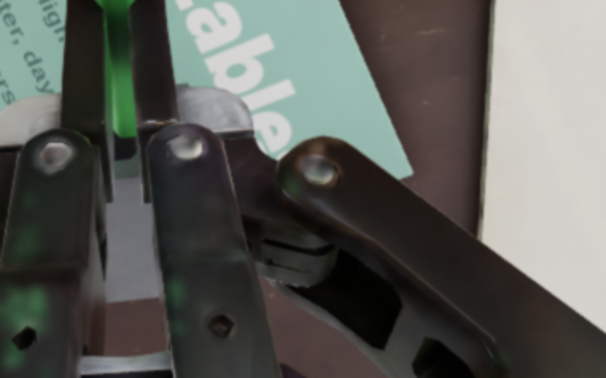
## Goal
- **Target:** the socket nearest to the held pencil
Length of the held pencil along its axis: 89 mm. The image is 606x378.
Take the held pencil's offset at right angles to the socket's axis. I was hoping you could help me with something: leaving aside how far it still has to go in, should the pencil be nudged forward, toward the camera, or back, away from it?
forward
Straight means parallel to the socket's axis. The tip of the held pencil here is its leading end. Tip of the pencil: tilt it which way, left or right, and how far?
2° to the right
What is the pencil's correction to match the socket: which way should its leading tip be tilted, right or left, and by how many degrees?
Right, 2 degrees
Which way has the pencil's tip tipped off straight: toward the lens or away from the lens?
Away from the lens, by 20°.
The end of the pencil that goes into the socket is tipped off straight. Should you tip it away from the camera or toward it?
toward
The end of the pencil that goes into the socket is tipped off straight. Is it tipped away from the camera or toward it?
away
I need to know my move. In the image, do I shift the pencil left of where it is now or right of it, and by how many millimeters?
Left of it, 3.5 mm
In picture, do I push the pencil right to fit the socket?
No
